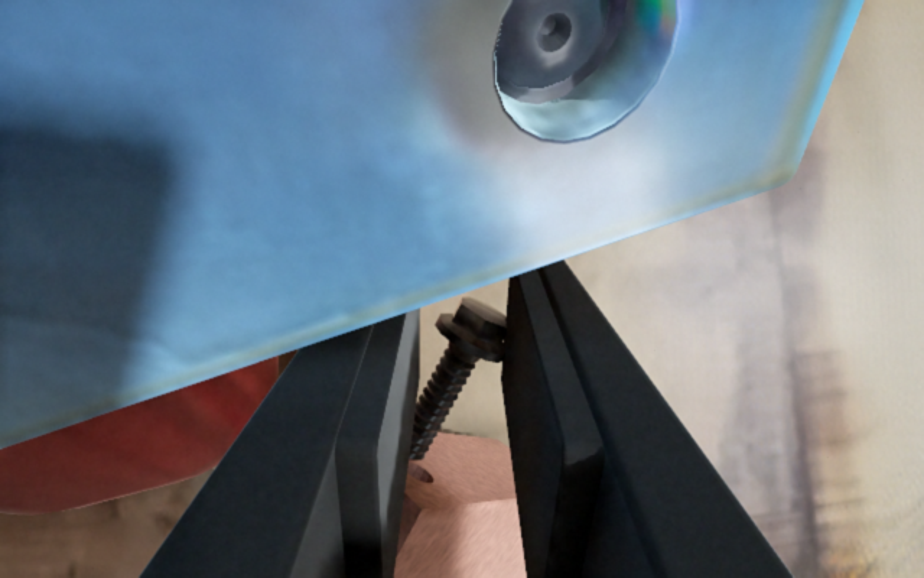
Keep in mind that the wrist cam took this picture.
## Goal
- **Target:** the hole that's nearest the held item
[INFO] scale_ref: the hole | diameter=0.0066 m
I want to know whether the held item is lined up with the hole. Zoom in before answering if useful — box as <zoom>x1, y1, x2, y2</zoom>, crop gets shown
<zoom>310, 320, 560, 570</zoom>
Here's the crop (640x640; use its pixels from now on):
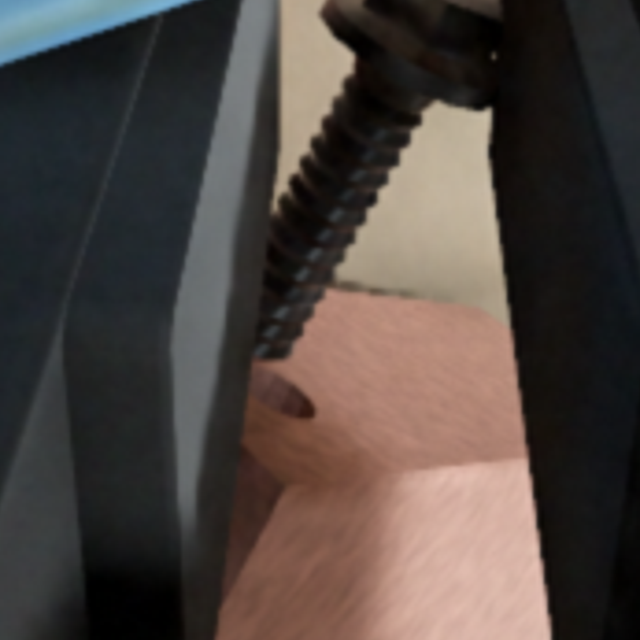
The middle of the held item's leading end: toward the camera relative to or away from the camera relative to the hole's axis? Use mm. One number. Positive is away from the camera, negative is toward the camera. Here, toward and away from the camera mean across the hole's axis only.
-1.9
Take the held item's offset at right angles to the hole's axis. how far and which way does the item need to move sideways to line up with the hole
3.0 mm right
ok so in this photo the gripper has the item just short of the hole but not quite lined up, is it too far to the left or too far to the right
too far to the left
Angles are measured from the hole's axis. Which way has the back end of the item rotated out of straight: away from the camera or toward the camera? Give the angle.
Toward the camera, 12.9°
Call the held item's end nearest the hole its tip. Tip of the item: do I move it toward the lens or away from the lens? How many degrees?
Toward the lens, 12.9°
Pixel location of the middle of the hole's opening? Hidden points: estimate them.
(274, 390)
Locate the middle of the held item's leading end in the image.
(250, 340)
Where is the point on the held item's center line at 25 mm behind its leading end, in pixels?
(428, 17)
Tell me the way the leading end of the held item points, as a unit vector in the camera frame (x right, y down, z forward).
[-0.46, 0.86, 0.19]
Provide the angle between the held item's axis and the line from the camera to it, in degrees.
59.8 degrees
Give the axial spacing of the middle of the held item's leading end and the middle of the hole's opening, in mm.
2.7 mm
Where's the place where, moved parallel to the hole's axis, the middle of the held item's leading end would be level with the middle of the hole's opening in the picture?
(230, 376)
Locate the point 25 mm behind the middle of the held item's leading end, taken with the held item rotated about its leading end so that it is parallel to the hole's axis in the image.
(430, 5)
